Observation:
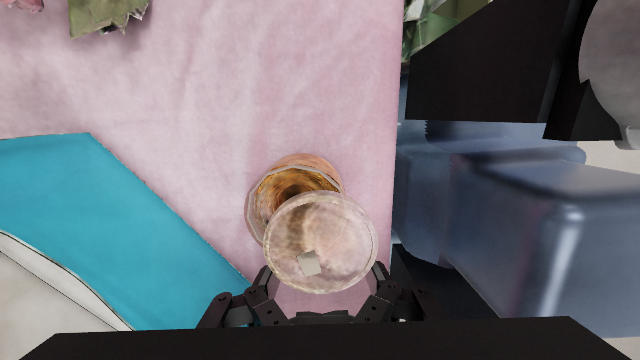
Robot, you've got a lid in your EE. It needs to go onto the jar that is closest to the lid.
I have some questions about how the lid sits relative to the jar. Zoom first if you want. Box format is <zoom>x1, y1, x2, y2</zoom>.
<zoom>220, 110, 450, 340</zoom>
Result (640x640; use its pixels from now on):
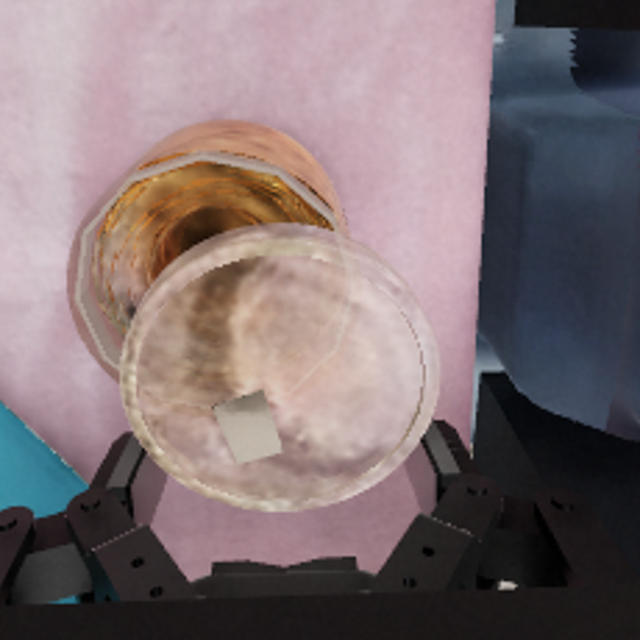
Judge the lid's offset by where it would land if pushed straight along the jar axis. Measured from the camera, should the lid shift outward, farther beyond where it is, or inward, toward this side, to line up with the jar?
Inward
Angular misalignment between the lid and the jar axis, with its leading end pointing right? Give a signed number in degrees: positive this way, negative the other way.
-0.9
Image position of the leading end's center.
x=279, y=364
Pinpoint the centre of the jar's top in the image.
x=214, y=292
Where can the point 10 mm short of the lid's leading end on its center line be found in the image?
x=280, y=385
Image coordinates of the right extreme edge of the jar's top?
x=353, y=306
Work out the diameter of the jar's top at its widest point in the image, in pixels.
279 px
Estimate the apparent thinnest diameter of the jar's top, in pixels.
250 px
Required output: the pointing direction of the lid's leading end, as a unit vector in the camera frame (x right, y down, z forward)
[-0.01, -0.30, 0.95]
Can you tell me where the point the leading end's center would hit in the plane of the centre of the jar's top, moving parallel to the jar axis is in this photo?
x=279, y=358
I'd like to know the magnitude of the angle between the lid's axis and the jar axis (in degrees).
1.1°
